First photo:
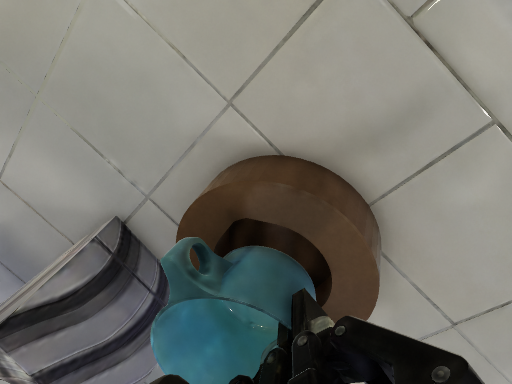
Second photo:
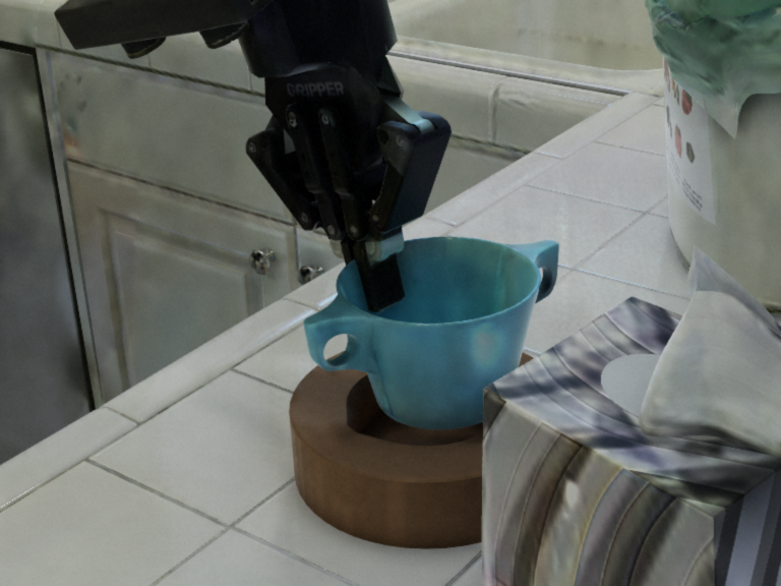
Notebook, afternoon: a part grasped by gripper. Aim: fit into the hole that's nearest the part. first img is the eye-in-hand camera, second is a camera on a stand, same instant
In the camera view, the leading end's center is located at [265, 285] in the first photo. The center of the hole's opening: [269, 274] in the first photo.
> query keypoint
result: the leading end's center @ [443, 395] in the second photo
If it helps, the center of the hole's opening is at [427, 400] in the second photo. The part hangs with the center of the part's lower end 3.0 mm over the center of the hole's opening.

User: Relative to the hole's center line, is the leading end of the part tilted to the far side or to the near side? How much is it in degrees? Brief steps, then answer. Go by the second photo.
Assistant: If it were straight, the part would be seen about 58° from end-on
It's seen about 59° from end-on
Its back end leans 59 - 58 = 1° to the far side, so its leading end points to the near side
Final answer: Near side, 1°
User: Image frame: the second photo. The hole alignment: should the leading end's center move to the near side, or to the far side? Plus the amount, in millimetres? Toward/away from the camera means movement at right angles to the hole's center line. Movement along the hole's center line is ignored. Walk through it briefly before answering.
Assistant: The second photo: leading end at [443, 395], hole at [427, 400]
The first photo: leading end at [265, 285], hole at [269, 274]
Let g be the gap along the axis, d the offset away from the second photo's camera, and s the offset to the right in the second photo
s ≈ 7.9 mm
In the second photo it looks 1.9 mm out along the axis: 0.85 g + 0.53 d = 1.9
In the first photo it looks 0.2 mm across the axis (right is positive): 0.98 d + 0.18 s = 0.2
Solving: g = 3.0 mm, d = -1.2 mm
Final answer: Far side, 1.2 mm
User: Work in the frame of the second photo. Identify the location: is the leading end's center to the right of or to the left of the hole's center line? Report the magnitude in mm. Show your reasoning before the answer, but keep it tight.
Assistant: Leading end at [443, 395], hole at [427, 400]
Gap along the axis ≈ 3.0 mm
Pushed straight in, it lands at [443, 401]
Its miss has a component of 15.8 px right
Scale that way ≈ 1.99 px/mm
Offset = 15.8 / 1.99 = 7.9 mm
Final answer: Right, 7.9 mm
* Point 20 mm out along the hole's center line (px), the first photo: [261, 295]
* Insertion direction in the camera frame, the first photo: [0.30, -0.47, 0.83]
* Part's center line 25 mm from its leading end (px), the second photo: [441, 352]
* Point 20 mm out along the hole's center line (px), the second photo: [426, 365]
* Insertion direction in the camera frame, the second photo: [0.04, 0.89, 0.45]
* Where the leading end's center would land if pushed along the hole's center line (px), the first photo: [266, 282]
